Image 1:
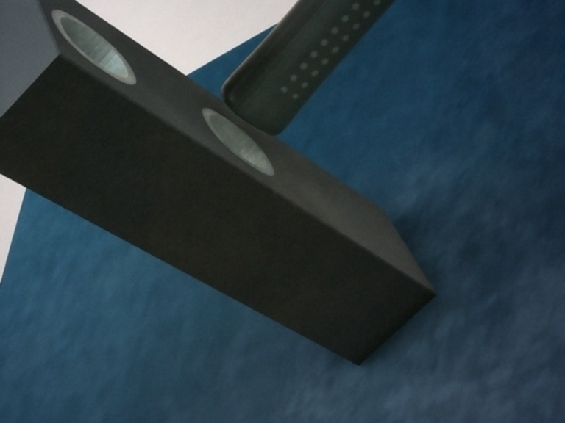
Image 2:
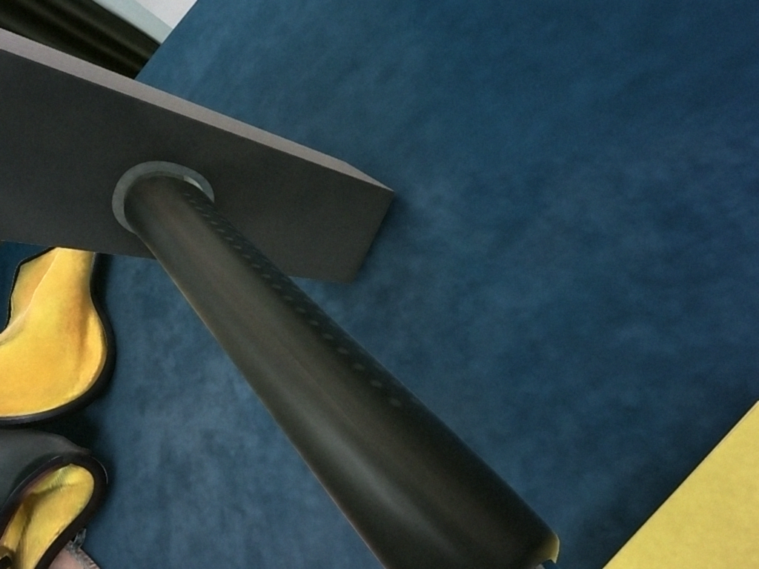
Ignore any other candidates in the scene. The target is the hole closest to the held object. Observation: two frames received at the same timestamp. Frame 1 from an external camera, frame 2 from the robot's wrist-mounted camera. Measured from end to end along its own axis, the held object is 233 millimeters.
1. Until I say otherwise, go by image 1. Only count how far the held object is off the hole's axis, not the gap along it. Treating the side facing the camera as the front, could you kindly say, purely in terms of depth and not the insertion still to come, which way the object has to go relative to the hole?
Toward the back
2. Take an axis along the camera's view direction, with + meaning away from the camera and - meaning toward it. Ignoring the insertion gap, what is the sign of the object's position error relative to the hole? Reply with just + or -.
-
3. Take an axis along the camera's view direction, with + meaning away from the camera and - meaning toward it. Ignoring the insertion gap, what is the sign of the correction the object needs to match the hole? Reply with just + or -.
+
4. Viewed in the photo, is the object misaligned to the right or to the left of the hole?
Left
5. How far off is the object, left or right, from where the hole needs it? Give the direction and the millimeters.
3.9 mm left
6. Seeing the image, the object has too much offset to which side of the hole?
The left
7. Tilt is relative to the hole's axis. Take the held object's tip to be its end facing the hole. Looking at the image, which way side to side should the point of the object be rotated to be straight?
Left
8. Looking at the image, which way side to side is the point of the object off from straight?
Right
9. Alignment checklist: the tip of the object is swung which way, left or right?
right
